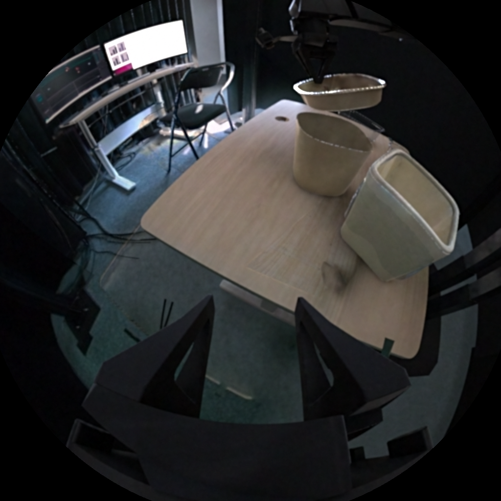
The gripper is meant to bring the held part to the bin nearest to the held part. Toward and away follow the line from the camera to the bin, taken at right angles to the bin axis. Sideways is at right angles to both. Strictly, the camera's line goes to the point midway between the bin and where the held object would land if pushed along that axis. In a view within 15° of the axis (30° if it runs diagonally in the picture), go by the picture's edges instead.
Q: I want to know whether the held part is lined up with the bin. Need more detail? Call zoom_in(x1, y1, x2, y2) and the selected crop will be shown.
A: zoom_in(270, 30, 420, 180)
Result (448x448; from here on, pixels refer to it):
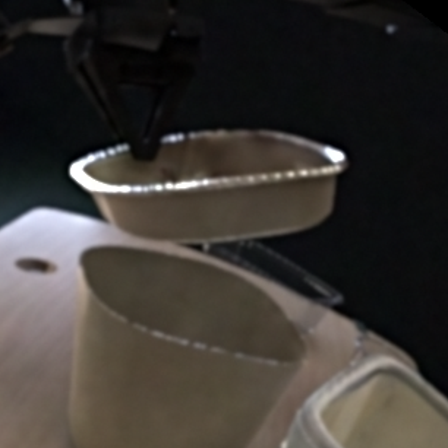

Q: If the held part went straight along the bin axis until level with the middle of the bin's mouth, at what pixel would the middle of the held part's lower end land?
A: x=191, y=286

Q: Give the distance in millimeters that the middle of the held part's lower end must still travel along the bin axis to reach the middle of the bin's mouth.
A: 58.4 mm

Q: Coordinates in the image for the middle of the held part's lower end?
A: x=214, y=207

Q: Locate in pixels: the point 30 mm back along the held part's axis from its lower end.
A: x=203, y=162

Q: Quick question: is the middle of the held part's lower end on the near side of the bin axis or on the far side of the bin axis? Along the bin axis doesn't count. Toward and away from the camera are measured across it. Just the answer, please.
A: Far side

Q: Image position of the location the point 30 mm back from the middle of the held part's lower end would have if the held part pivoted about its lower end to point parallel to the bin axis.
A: x=225, y=164

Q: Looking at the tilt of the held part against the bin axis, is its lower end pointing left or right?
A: Right

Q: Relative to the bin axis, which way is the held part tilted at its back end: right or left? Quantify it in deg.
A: Left, 24.4 degrees

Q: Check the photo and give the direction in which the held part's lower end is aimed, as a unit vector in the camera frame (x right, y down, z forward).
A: [0.42, 0.49, 0.77]

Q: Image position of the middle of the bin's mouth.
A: x=195, y=294
